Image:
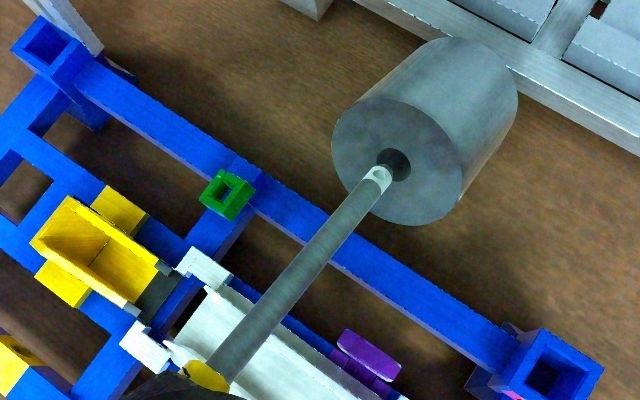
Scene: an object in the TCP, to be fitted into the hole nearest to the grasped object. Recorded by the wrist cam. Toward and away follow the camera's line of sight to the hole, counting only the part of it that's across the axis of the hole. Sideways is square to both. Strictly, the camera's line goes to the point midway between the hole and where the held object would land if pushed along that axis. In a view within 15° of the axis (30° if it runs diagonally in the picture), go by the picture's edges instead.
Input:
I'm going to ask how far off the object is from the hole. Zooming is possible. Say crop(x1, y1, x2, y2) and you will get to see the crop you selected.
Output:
crop(330, 140, 430, 240)
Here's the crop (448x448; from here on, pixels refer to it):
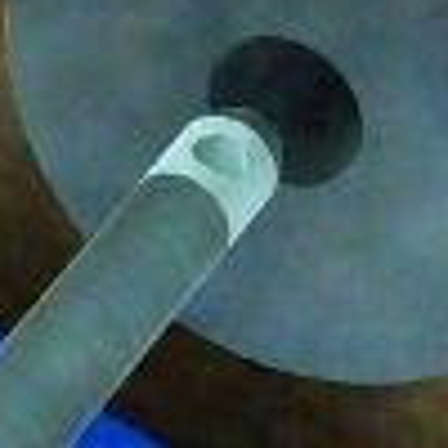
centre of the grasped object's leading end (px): (249, 135)
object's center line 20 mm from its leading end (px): (111, 302)
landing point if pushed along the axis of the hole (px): (276, 106)
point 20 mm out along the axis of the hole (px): (145, 263)
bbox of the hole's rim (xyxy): [208, 36, 362, 186]
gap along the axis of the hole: 4.1 mm
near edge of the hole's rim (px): (330, 62)
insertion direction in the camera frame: [0.51, -0.51, 0.70]
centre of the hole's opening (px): (284, 112)
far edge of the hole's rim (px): (240, 160)
